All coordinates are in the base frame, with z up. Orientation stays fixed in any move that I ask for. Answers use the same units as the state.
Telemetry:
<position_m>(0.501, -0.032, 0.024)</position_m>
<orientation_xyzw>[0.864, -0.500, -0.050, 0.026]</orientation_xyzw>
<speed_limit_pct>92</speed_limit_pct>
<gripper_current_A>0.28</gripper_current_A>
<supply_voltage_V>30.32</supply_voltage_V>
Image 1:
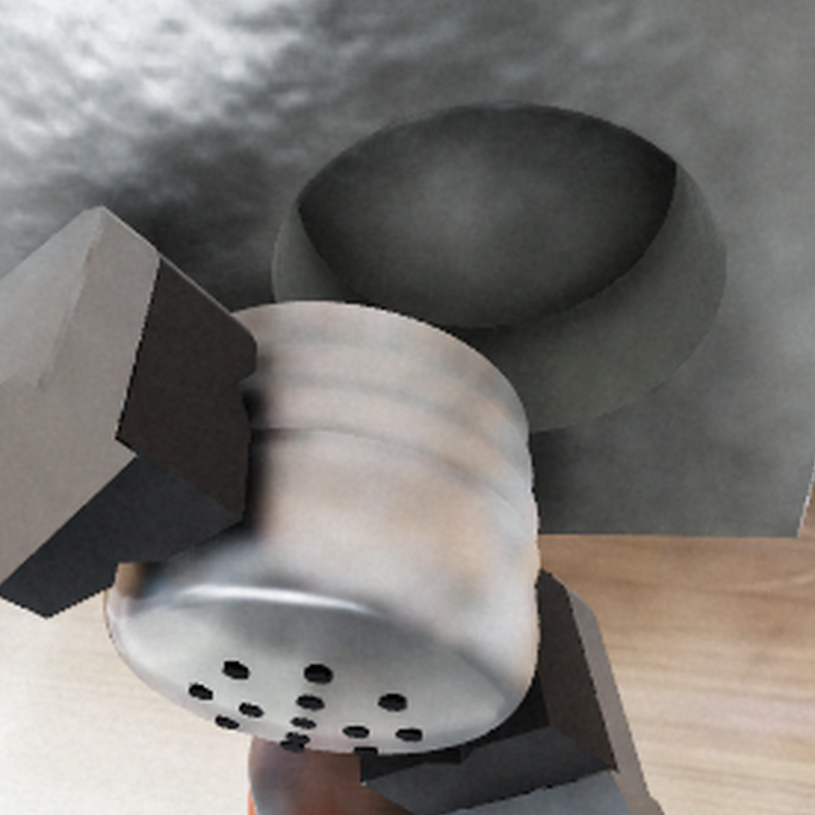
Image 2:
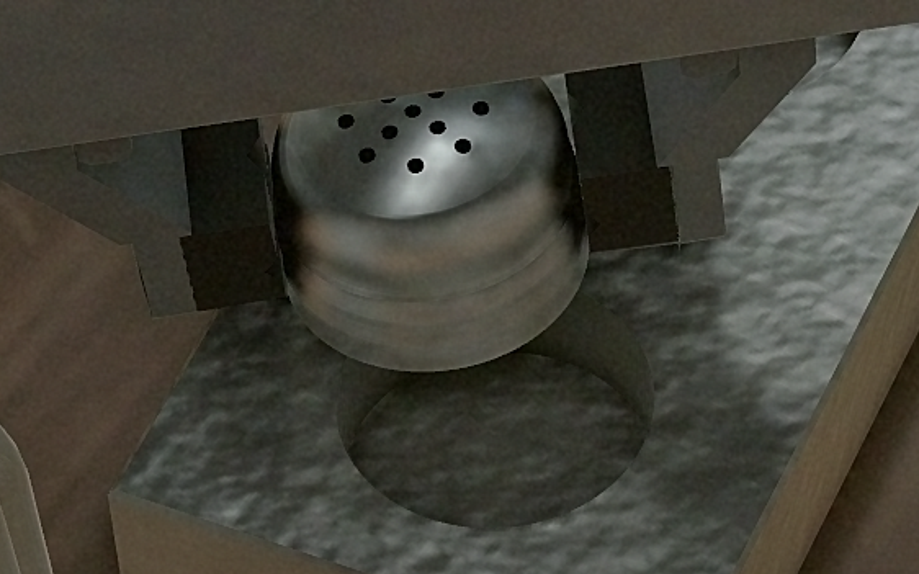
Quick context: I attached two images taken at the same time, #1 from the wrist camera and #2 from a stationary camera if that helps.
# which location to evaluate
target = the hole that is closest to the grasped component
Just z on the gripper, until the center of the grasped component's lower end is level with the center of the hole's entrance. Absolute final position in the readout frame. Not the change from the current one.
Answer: (0.501, -0.032, 0.022)
